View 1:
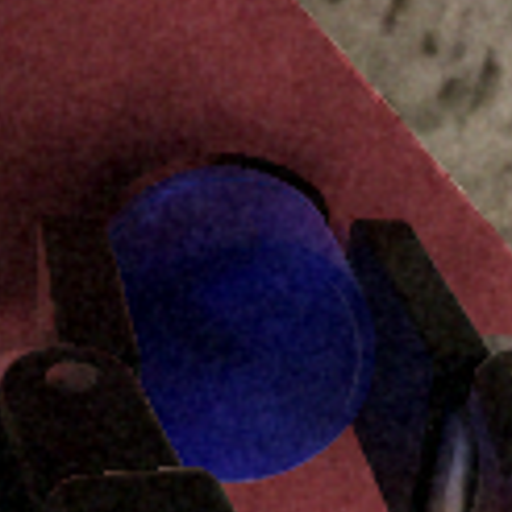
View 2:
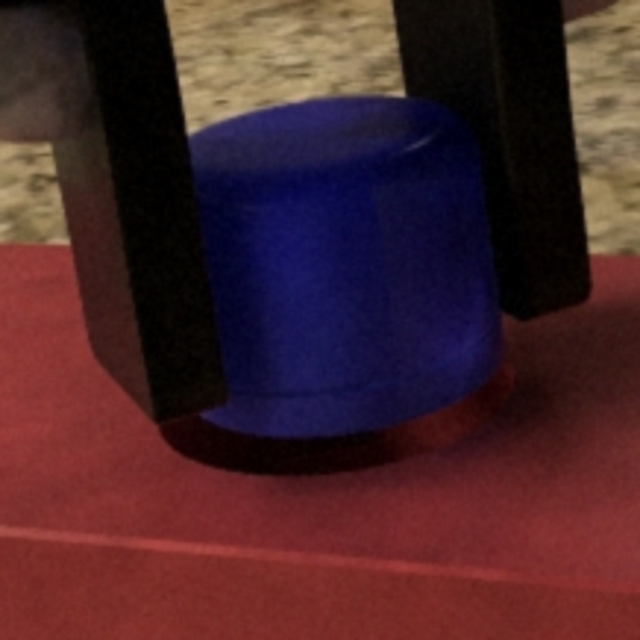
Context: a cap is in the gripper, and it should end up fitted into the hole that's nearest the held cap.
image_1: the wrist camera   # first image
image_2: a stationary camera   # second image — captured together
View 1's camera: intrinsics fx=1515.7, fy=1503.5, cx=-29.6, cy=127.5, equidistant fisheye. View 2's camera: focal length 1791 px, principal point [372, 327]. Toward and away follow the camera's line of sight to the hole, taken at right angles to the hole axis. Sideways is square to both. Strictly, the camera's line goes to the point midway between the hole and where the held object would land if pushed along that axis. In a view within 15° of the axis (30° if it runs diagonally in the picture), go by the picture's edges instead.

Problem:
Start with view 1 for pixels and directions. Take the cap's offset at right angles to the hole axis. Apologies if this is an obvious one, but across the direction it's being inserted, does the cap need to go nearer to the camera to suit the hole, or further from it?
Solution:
further
